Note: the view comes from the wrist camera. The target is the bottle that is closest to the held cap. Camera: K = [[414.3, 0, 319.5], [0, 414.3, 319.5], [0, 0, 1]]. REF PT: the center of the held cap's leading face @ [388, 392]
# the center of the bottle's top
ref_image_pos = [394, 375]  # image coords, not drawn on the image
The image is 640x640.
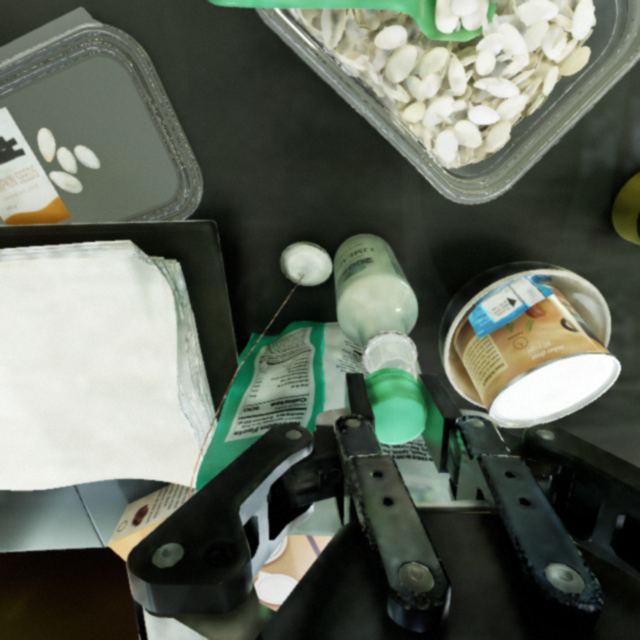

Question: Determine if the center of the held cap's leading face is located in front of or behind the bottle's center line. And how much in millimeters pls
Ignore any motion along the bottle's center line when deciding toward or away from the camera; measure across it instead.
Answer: In front, 2.4 mm
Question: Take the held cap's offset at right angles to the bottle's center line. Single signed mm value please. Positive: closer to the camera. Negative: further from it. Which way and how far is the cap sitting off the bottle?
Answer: 2.4
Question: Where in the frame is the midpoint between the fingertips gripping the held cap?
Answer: [388, 394]
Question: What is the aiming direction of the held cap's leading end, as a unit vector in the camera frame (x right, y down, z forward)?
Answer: [-0.01, -0.47, 0.88]
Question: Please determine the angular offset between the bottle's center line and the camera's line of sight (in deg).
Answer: 35.4°
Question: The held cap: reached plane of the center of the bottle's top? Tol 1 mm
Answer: No
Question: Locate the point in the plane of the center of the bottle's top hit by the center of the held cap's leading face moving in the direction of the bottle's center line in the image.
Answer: [384, 373]
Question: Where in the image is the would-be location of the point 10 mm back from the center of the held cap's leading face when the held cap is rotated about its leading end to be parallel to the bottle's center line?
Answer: [392, 407]
